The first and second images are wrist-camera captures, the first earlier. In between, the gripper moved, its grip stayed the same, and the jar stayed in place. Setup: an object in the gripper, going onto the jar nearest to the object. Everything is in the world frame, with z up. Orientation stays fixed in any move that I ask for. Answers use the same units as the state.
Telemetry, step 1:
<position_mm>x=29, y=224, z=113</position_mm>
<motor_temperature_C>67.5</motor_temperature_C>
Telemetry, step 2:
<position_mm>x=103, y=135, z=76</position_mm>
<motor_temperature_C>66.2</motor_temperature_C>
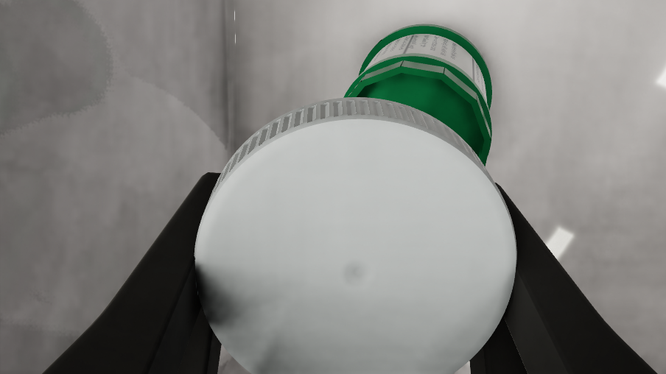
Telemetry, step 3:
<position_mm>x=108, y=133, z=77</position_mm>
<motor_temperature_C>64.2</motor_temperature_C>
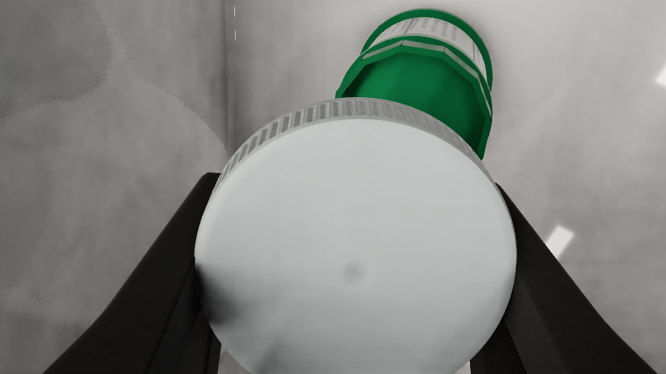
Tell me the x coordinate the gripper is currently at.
108 mm

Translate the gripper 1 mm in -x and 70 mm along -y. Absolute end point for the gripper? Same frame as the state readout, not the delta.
x=107, y=63, z=77
